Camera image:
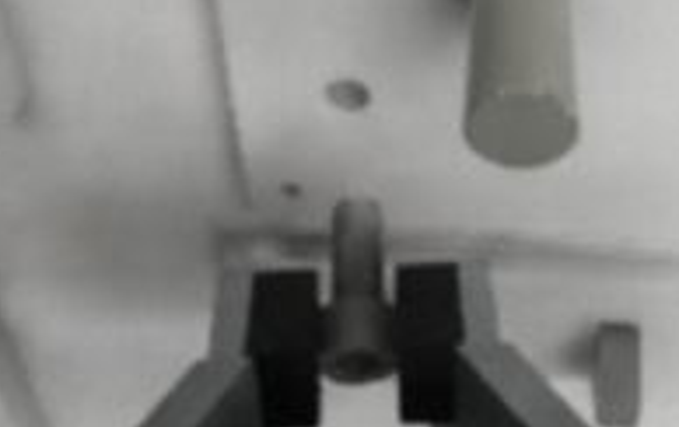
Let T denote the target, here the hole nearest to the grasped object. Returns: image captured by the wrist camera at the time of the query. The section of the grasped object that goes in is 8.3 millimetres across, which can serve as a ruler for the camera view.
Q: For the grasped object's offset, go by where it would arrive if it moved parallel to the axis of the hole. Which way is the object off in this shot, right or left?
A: It's off to the right.
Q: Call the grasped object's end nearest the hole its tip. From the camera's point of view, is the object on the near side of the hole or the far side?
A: The near side.
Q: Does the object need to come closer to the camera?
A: No.
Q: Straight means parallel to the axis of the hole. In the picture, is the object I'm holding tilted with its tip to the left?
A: Yes
